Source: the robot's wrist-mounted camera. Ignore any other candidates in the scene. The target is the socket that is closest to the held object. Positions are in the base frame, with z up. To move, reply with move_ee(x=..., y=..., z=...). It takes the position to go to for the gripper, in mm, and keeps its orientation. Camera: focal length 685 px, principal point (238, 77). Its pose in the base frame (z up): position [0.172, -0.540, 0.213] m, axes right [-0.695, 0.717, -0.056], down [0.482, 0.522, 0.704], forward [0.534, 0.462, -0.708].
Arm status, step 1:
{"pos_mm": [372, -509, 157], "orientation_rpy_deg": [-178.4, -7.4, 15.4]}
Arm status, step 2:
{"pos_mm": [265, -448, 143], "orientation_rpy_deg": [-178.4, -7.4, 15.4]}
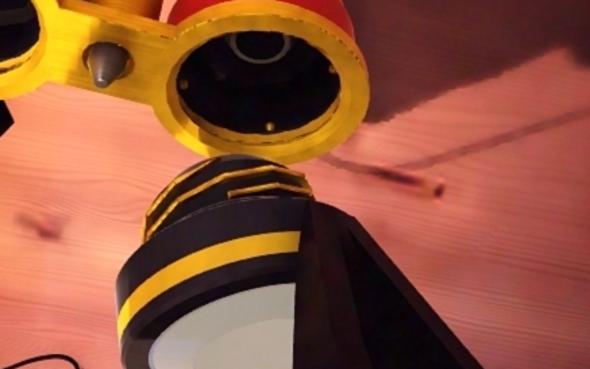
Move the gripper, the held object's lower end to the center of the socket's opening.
move_ee(x=256, y=-447, z=119)
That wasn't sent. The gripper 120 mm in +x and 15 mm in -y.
move_ee(x=385, y=-463, z=143)
